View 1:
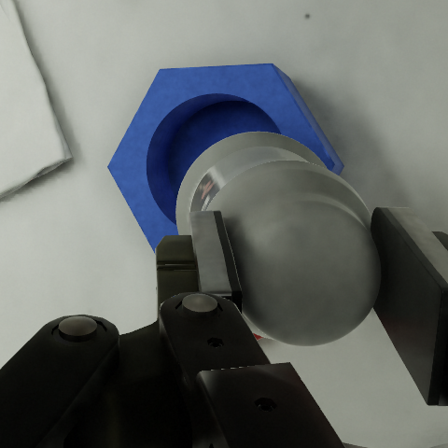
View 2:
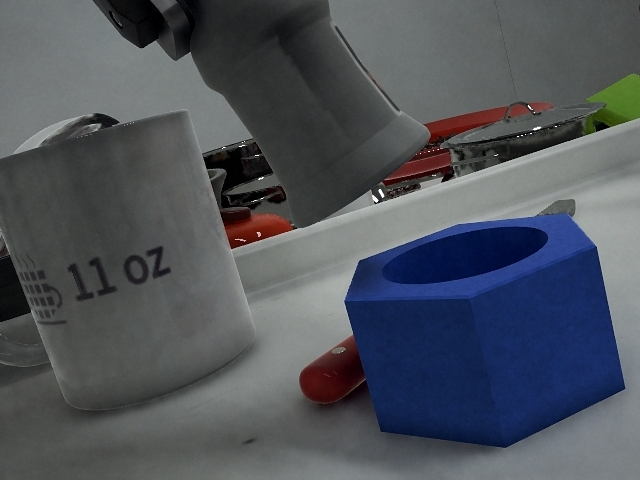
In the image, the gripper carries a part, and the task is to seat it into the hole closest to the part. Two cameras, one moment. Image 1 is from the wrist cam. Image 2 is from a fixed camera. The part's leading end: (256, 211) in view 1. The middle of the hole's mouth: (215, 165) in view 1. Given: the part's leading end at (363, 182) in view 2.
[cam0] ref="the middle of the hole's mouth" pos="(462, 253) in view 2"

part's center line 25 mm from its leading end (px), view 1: (271, 230)
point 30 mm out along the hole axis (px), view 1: (191, 164)
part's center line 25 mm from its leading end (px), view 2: (310, 105)
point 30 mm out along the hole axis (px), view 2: (436, 145)
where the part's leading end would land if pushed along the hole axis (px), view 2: (386, 267)
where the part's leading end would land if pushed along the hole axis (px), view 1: (271, 208)

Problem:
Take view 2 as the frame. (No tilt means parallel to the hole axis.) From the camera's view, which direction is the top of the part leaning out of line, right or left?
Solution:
Left

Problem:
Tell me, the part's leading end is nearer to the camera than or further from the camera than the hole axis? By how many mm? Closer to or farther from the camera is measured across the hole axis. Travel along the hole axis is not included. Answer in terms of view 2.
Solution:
4.5 mm further
